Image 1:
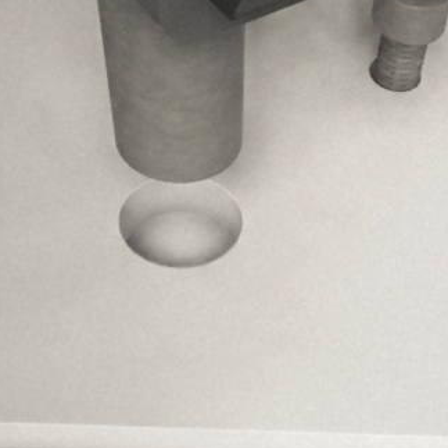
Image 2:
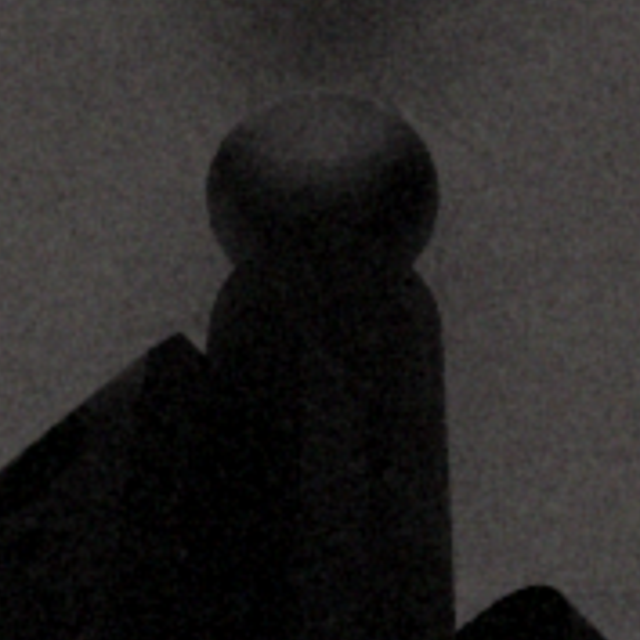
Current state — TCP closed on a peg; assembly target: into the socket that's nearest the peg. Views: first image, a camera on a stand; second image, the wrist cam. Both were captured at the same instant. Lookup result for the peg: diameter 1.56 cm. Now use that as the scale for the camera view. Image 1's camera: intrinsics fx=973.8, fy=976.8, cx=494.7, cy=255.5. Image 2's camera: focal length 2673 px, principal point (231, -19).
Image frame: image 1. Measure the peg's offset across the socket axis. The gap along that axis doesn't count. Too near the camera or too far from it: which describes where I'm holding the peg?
Too near the camera.

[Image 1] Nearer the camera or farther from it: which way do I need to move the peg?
Farther from it.
